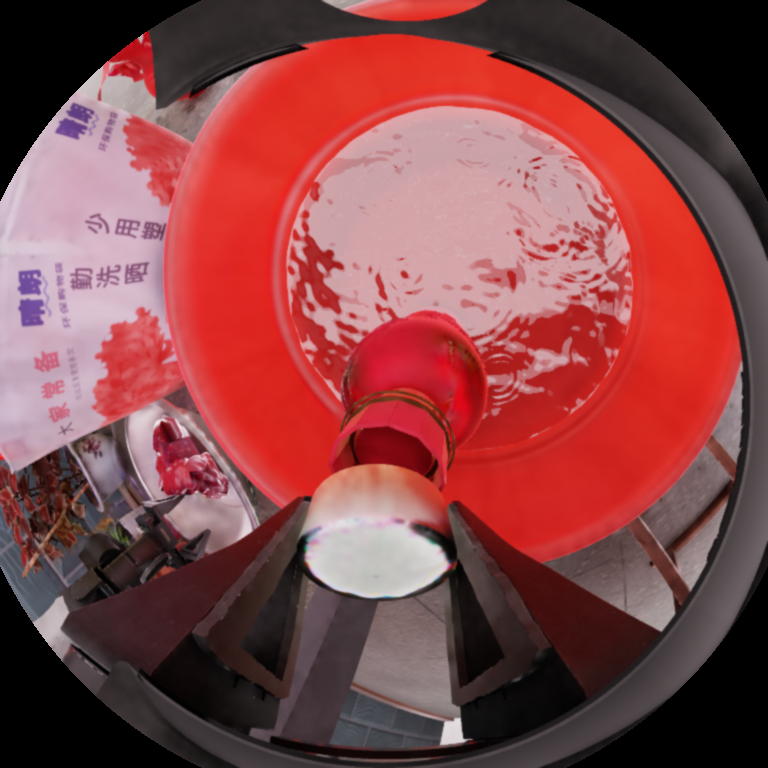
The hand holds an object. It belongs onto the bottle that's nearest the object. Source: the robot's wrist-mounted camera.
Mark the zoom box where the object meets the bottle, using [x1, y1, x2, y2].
[240, 340, 530, 630]
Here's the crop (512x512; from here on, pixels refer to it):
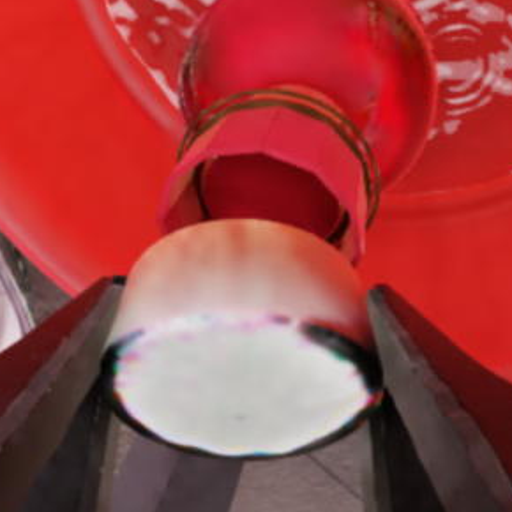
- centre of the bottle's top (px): [256, 239]
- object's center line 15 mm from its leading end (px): [241, 370]
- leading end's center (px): [243, 308]
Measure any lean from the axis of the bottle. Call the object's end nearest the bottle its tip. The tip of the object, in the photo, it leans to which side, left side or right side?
left
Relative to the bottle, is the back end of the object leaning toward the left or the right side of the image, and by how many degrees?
Toward the right side, 12 degrees
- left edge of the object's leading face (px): [126, 282]
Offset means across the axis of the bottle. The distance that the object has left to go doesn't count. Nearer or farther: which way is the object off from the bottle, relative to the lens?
Farther
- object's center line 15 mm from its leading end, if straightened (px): [222, 366]
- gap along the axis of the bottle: 7 mm
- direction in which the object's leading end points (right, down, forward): [0.02, -0.37, 0.93]
